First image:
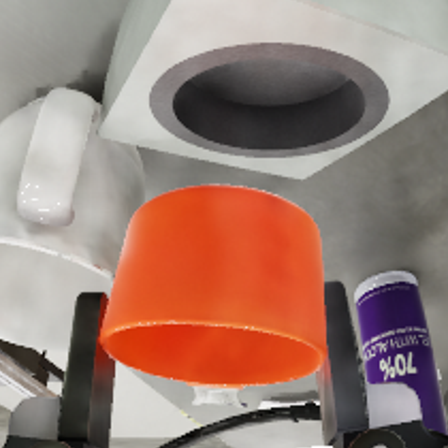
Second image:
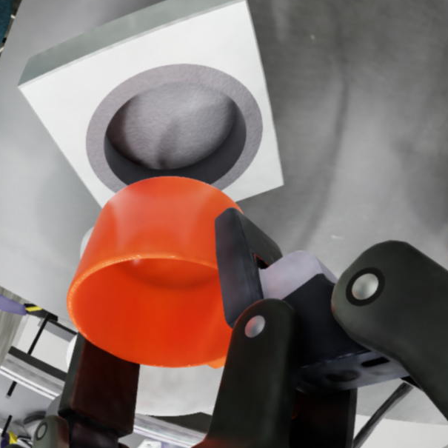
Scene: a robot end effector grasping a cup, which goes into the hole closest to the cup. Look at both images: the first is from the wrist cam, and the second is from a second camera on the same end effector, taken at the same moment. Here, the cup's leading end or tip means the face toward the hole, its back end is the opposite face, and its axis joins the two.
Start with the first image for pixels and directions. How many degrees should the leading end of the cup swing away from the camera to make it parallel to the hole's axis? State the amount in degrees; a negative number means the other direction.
-16
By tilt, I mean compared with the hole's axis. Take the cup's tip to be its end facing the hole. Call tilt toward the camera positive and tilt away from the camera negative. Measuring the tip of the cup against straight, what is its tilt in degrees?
-16°
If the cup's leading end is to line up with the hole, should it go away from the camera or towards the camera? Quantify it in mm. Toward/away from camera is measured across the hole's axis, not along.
Towards, 1.9 mm
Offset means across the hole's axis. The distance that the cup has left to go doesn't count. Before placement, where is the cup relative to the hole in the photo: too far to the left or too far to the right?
It's too far to the left.
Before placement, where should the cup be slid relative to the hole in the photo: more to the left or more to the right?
It should be slid more to the right.
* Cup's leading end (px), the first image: (224, 233)
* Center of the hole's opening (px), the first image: (269, 111)
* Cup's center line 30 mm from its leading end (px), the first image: (214, 340)
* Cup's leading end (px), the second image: (172, 235)
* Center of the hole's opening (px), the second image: (176, 145)
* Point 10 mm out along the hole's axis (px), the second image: (180, 162)
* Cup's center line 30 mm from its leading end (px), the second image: (166, 308)
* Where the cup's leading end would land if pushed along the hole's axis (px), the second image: (160, 164)
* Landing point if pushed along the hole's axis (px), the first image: (230, 114)
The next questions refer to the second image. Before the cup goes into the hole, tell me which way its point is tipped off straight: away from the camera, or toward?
Away
